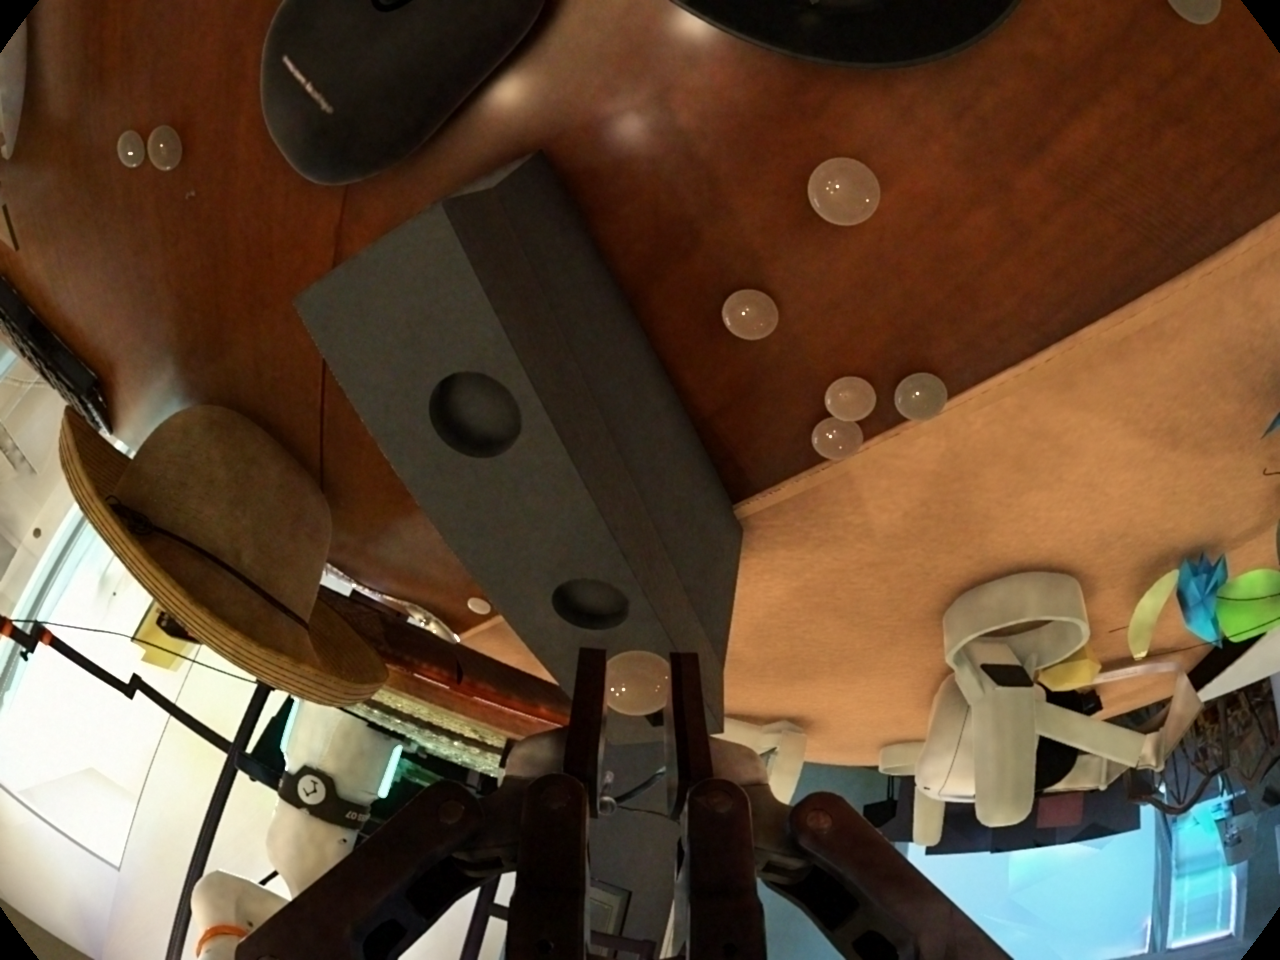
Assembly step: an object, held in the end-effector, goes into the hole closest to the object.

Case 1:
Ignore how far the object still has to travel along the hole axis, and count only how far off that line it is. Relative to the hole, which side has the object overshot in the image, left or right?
Right

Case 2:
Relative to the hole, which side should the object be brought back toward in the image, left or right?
Left

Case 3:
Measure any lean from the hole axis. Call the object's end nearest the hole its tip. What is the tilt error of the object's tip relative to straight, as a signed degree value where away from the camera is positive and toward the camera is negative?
+15°

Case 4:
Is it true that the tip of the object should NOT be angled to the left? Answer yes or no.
yes

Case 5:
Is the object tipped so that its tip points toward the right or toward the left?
Its tip points toward the left.

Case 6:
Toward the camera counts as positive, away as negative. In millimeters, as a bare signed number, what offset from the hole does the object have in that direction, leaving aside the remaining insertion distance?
-0.7
